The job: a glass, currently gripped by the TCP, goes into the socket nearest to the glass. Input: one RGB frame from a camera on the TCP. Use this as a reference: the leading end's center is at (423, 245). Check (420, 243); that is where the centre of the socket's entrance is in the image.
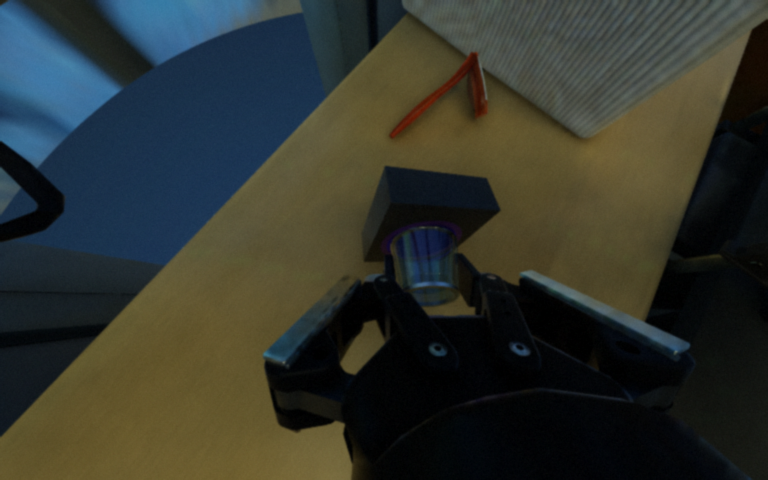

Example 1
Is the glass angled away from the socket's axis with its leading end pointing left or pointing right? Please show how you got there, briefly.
Leading end at (423, 245)
30 mm back along its center line: (427, 283)
If it were straight, that would be at (431, 284)
The difference has a component of 3.9 px left
At about 1.49 px/mm, that's 3.9 / 1.49 = 2.6 mm
Its rear end leans asin(2.6 / 30) = 5° that way, so its leading end points right
So: Right
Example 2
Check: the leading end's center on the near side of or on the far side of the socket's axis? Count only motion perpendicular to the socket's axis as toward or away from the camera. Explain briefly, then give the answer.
Leading end at (423, 245), socket at (420, 243)
Gap along the axis ≈ 6.8 mm
Pushed straight in, it lands at (421, 237)
Its miss has a component of 5.1 px to the near side
Scale that way ≈ 0.56 px/mm
Offset = 5.1 / 0.56 = 9.1 mm
So: Near side
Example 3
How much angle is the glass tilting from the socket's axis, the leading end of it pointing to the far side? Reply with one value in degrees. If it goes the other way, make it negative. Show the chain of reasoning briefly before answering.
If it were straight, the glass would be seen about 65° from end-on
It's seen about 57° from end-on
Its rear end leans 65 - 57 = 8° to the near side, so its leading end points to the far side
So: 8
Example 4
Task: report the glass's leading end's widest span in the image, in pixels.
67 px
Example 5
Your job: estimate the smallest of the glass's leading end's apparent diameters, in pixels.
36 px
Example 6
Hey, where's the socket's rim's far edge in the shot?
(423, 255)
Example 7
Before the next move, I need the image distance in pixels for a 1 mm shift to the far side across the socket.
0.5
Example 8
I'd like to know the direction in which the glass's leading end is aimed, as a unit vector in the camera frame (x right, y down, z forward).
[0.00, -0.82, 0.57]
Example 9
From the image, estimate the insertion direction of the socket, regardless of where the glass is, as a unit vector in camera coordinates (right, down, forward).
[-0.12, -0.88, 0.46]
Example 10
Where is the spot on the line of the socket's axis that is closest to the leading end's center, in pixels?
(422, 250)
